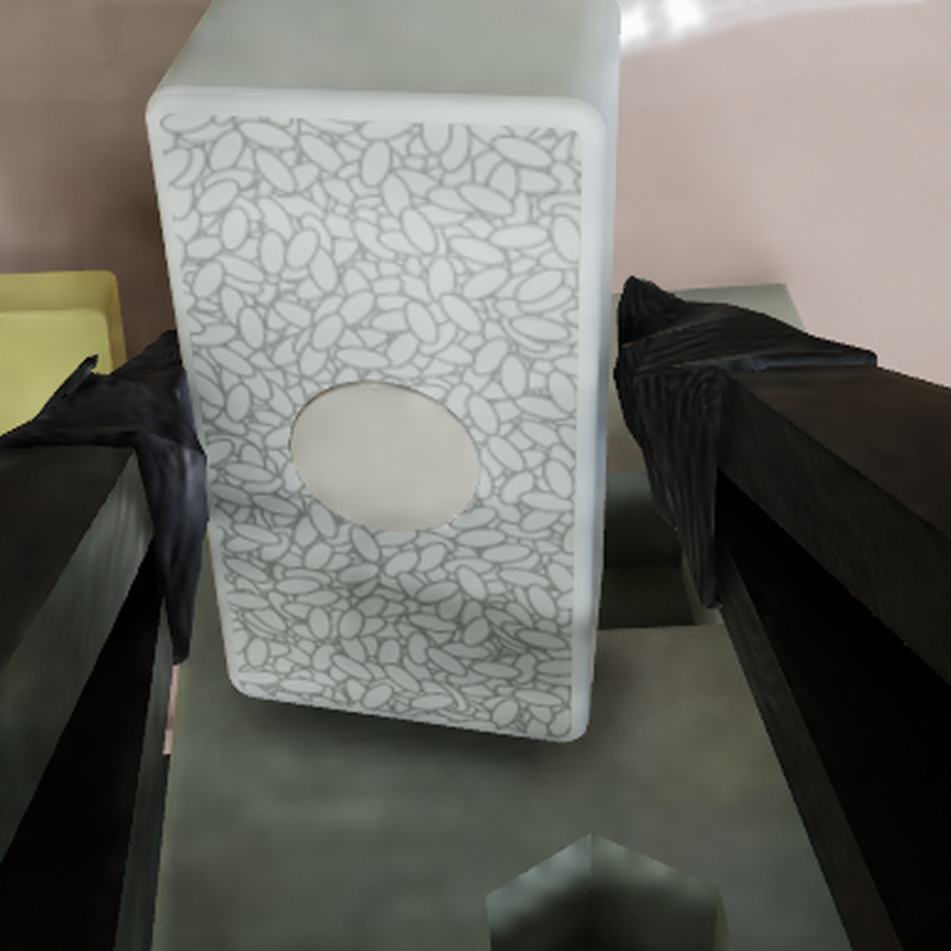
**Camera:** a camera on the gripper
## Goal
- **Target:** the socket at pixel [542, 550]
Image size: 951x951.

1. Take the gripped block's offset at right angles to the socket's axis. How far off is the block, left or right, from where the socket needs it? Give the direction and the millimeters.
13 mm left
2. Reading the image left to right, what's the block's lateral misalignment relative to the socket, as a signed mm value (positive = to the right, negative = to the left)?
-13 mm
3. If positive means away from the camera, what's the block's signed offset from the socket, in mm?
-16 mm
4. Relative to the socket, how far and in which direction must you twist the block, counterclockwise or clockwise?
Twist it 13° counterclockwise.
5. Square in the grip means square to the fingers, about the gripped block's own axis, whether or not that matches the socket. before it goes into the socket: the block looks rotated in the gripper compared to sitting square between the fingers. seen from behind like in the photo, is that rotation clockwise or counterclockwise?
clockwise
